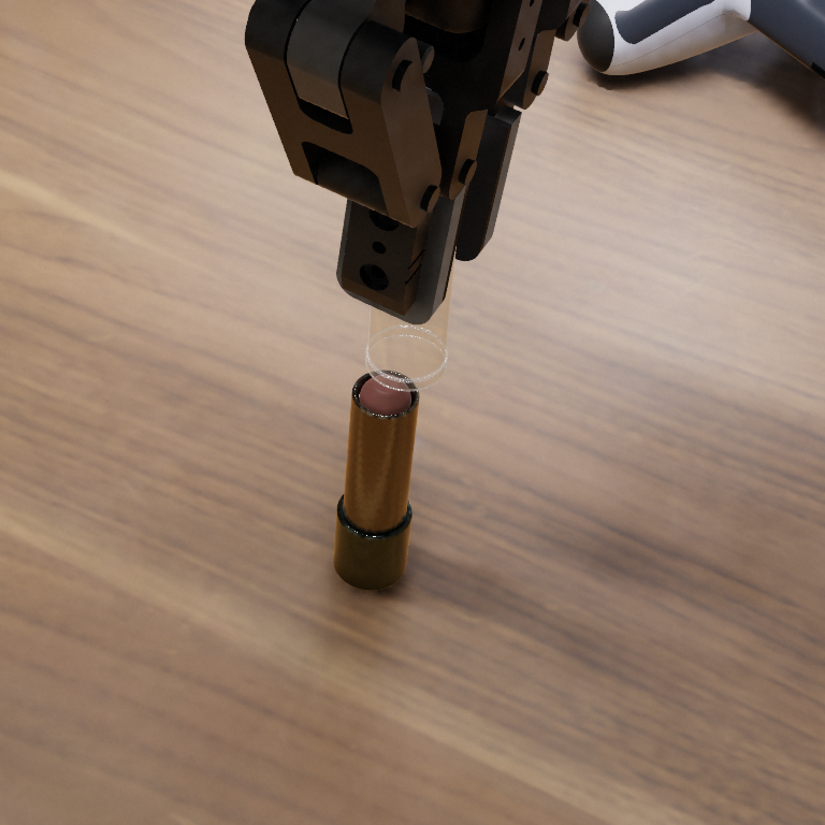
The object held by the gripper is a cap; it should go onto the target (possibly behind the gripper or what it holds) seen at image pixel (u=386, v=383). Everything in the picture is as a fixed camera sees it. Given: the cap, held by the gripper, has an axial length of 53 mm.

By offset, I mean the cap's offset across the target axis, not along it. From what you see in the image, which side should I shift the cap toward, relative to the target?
The left

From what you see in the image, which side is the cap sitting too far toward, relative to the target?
The right

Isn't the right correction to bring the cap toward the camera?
Yes

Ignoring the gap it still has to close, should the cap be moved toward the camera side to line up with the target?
Yes

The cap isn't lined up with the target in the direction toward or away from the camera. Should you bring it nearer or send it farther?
Nearer
